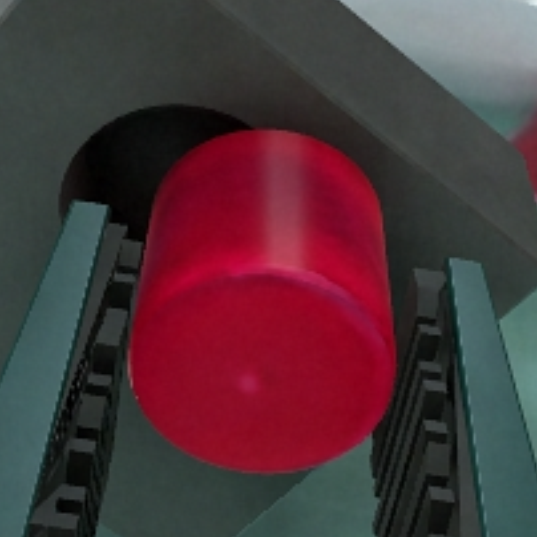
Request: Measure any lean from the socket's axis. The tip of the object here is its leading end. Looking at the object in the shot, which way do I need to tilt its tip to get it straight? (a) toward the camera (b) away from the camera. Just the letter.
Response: b
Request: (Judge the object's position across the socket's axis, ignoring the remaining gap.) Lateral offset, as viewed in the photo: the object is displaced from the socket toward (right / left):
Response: Right
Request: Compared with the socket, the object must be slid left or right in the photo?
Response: Left
